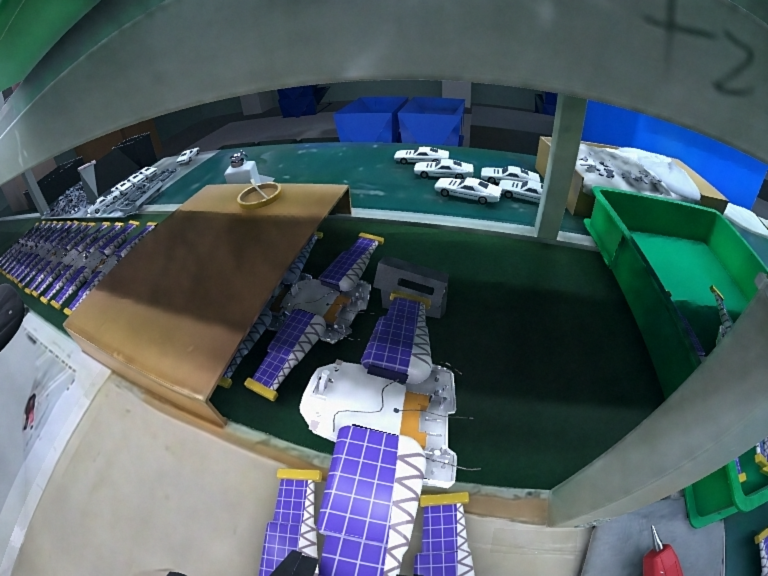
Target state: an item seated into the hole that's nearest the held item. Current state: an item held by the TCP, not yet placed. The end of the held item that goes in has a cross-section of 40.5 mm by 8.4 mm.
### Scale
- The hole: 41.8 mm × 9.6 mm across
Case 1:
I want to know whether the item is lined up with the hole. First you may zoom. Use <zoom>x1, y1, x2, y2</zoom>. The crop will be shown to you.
<zoom>330, 220, 500, 390</zoom>
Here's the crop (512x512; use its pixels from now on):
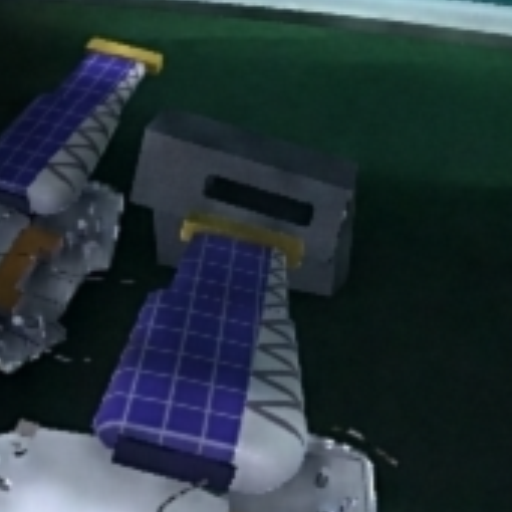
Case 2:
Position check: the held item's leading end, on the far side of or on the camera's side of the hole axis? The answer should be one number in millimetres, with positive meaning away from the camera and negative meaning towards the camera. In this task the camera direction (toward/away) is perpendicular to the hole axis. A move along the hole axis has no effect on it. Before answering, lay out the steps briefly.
Leading end at [243, 232], hole at [258, 200]
Gap along the axis ≈ 34.1 mm
Pushed straight in, it lands at [259, 196]
Its miss has a component of 3.9 px towards the camera
Scale that way ≈ 2.51 px/mm
Offset = 3.9 / 2.51 = 1.6 mm
Final answer: -1.6
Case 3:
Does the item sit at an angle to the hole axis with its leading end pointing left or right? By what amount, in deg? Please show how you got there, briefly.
Leading end at [243, 232]
50 mm back along its center line: [231, 311]
If it were straight, that would be at [214, 298]
The difference has a component of 20.9 px right
At about 3.41 px/mm, that's 20.9 / 3.41 = 6.1 mm
Its rear end leans asin(6.1 / 50) = 7° that way, so its leading end points left
Final answer: 7° left
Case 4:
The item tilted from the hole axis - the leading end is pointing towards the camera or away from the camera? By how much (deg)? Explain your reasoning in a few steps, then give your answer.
Leading end at [243, 232]
50 mm back along its center line: [231, 311]
If it were straight, that would be at [214, 298]
The difference has a component of 6.4 px away from the camera
At about 2.98 px/mm, that's 6.4 / 2.98 = 2.1 mm
Its rear end leans asin(2.1 / 50) = 2° that way, so its leading end points towards the camera
Final answer: 2° towards
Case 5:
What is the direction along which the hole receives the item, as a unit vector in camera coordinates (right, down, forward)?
[0.24, -0.36, 0.90]
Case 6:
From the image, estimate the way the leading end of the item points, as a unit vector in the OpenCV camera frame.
[0.14, -0.44, 0.89]
